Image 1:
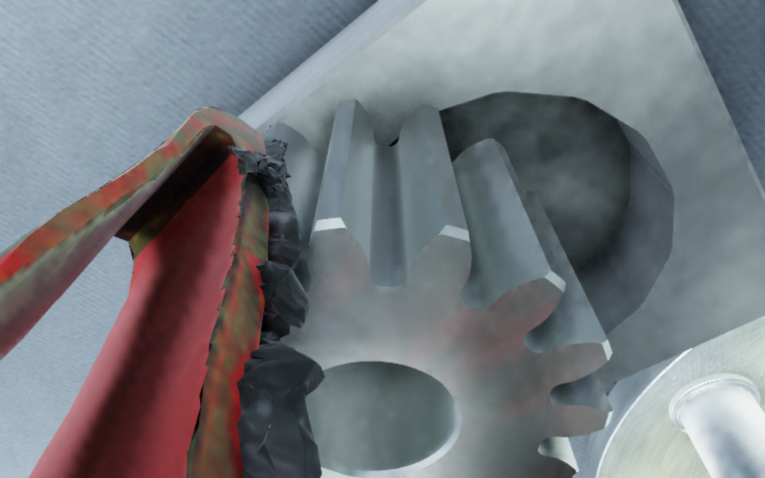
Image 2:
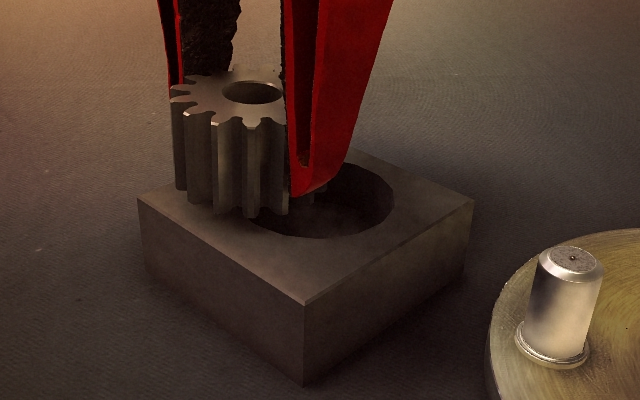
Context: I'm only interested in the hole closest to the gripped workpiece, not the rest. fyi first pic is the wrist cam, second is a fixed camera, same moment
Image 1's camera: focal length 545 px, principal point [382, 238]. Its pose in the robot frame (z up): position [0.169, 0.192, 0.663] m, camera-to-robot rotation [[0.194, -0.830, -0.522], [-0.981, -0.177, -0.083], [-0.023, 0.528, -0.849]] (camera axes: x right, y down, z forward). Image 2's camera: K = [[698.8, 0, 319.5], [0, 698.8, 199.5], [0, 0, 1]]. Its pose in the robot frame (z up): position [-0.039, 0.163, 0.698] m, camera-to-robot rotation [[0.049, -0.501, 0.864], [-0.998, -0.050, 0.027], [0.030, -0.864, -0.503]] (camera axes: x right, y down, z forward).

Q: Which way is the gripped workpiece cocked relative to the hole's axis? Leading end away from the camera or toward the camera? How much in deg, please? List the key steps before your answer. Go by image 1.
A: Leading end at [375, 257]
20 mm back along its center line: [373, 376]
If it were straight, that would be at [368, 372]
The difference has a component of 3.9 px away from the camera
At about 7.53 px/mm, that's 3.9 / 7.53 = 0.5 mm
Its back end leans asin(0.5 / 20) = 1° that way, so its leading end points toward the camera
Answer: Toward, 1°

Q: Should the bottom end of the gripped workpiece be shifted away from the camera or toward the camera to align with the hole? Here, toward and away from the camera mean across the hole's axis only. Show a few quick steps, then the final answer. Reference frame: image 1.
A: Image 1: leading end at [375, 257], hole at [503, 253]
Image 2: leading end at [252, 178], hole at [314, 194]
Let g be the gap along the axis, d the offset away from image 1's camera, and s the offset to the right in image 1
s ≈ -16.8 mm
In image 1 it looks -3.9 mm out along the axis: 0.57 g + 0.8 d + 0.16 s = -3.9
In image 2 it looks 3.8 mm out along the axis: 0.87 g - 0.47 d + 0.15 s = 3.8
Solving: g = 4.7 mm, d = -4.8 mm
Answer: Away

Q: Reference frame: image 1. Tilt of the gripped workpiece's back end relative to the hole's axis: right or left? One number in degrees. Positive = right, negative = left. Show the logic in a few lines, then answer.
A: Leading end at [375, 257]
20 mm back along its center line: [373, 376]
If it were straight, that would be at [368, 372]
The difference has a component of 3.9 px right
At about 10.19 px/mm, that's 3.9 / 10.19 = 0.4 mm
Its back end leans asin(0.4 / 20) = 1° that way, so its leading end points left
Answer: 1
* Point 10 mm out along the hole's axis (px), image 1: [517, 299]
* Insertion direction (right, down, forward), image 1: [0.02, -0.53, 0.85]
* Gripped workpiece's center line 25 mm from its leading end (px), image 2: [252, 94]
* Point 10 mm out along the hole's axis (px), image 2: [315, 162]
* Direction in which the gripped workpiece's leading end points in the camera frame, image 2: [-0.06, 0.85, 0.52]
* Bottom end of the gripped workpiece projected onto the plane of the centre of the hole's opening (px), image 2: [252, 193]
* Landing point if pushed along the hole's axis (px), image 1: [376, 238]

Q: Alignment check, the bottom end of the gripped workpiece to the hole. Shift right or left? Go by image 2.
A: Right

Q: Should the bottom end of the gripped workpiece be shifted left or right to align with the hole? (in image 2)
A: Right
